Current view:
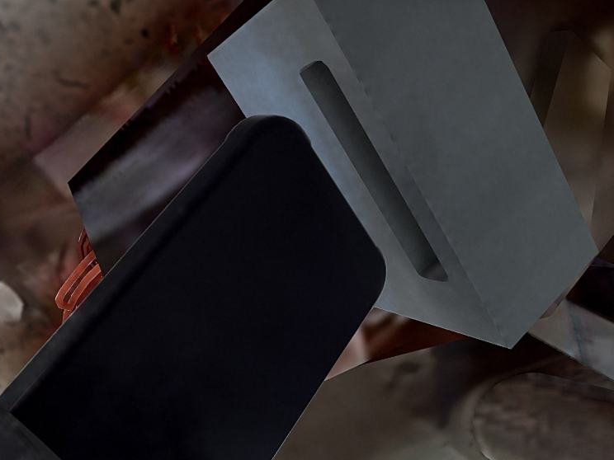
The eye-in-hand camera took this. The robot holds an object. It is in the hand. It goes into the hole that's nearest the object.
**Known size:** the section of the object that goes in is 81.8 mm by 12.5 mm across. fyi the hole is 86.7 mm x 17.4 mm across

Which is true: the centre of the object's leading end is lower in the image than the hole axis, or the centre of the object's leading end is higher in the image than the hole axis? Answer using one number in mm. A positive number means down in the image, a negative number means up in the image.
-4.6
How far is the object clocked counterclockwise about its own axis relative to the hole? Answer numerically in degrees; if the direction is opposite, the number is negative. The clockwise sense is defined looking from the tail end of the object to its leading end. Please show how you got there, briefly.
Across its leading end, its midline runs from (285, 114) to (378, 258)
Matched to the hole, that would run from (267, 117) to (397, 261)
So it's rolled about 16° clockwise
Answer: -16
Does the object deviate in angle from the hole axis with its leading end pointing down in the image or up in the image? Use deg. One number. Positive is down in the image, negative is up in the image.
-12
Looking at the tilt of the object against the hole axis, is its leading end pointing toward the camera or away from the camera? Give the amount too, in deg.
away, 2°
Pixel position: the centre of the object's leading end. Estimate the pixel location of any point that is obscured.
(337, 194)
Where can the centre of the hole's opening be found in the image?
(376, 180)
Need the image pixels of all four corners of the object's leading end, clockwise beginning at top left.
(272, 114), (298, 114), (391, 261), (366, 255)
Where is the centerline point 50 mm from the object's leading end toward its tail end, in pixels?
(244, 317)
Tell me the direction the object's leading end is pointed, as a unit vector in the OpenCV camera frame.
[0.57, -0.75, 0.33]
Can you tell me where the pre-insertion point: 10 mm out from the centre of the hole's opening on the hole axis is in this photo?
(355, 197)
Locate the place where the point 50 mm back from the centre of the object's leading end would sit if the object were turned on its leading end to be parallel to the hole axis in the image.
(217, 293)
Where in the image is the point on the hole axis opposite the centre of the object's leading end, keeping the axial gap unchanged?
(346, 205)
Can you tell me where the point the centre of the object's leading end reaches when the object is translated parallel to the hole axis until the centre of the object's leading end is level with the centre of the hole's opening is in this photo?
(367, 169)
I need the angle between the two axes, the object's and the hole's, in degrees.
12°
